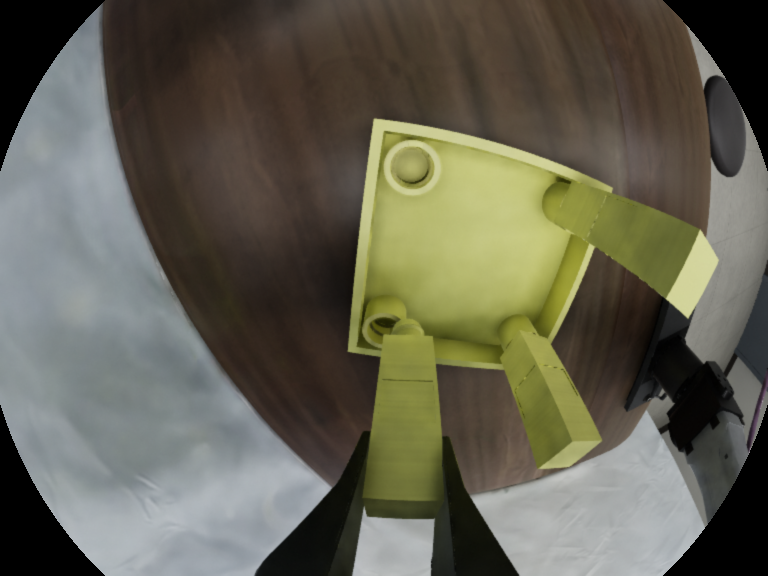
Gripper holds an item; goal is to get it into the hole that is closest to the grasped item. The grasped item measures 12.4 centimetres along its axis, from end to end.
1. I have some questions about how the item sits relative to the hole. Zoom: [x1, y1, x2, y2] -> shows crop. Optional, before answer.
[320, 280, 480, 440]
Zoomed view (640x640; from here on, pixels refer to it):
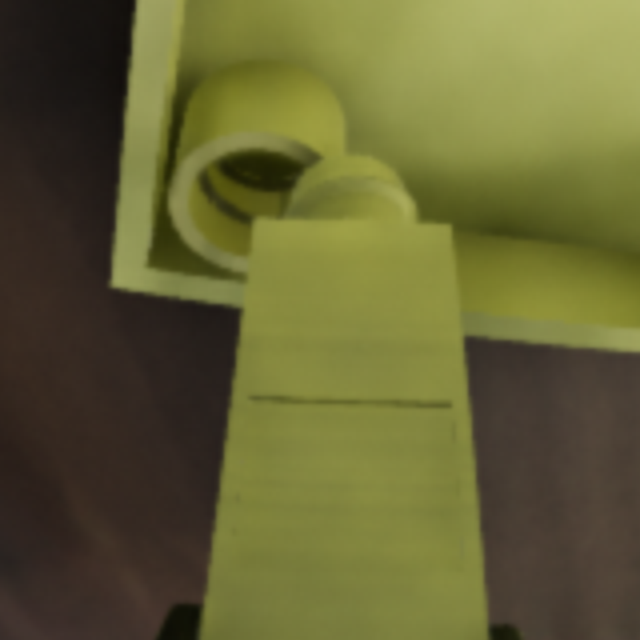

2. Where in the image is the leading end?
(348, 200)

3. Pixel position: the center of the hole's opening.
(257, 206)

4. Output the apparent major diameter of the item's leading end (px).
116

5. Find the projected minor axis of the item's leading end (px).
92

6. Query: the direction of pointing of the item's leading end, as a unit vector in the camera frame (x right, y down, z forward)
[0.08, -0.47, 0.88]

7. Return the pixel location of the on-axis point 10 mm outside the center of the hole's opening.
(253, 241)

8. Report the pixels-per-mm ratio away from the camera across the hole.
4.4

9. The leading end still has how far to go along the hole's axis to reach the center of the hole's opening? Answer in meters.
0.001 m

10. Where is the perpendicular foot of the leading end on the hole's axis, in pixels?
(256, 208)

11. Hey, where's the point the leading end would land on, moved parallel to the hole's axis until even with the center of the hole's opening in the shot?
(348, 197)

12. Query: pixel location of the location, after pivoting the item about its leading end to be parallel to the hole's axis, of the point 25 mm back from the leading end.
(350, 293)

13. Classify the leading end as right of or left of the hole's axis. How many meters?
0.016 m right

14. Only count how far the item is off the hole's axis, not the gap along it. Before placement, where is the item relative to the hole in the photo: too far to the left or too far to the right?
It's too far to the right.

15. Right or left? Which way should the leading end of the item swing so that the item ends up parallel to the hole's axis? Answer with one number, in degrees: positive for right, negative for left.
-1

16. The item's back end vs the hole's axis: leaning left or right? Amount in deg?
1° left

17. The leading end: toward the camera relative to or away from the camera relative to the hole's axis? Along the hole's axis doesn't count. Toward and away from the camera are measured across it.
toward

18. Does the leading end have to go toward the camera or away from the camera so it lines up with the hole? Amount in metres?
0.003 m away
